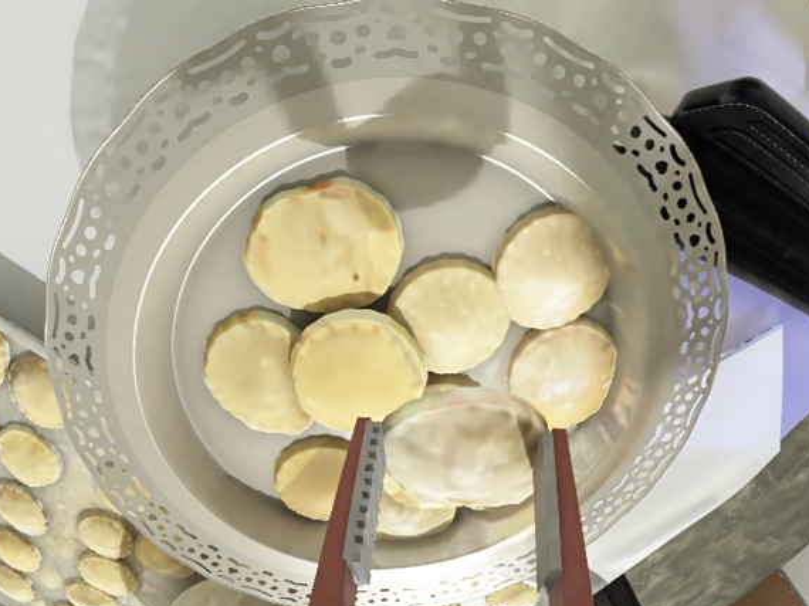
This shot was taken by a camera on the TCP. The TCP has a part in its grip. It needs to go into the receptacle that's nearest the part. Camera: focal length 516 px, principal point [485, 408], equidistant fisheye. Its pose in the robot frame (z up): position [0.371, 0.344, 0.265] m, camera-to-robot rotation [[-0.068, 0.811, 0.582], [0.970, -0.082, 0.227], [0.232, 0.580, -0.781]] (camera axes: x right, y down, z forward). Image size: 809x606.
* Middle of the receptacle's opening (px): [398, 398]
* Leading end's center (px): [469, 453]
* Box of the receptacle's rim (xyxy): [133, 114, 645, 565]
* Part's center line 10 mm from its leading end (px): [469, 481]
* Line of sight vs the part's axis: 53°
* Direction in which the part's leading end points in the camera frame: [0.00, -0.75, 0.66]
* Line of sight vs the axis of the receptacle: 35°

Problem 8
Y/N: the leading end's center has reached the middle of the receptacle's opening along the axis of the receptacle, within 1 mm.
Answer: No
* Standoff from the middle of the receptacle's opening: 53.5 mm
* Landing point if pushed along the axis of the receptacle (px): [440, 362]

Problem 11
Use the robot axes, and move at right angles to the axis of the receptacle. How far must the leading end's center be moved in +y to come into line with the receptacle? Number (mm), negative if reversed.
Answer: -16.4

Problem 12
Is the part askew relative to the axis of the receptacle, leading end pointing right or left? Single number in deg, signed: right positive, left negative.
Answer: +15

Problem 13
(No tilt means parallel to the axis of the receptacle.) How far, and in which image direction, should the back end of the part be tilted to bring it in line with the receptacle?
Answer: 15° to the right

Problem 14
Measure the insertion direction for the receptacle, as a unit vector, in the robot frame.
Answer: [0.00, 0.00, -1.00]

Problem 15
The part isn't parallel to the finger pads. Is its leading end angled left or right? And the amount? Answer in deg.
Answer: 1° left

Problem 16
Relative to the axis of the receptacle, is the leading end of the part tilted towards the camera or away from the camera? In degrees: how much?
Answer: 10° towards

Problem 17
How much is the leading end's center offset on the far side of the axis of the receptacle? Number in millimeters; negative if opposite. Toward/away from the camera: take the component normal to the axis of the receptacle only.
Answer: -11.6

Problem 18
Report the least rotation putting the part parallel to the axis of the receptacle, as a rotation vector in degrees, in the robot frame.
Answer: [-12, -13, 0]
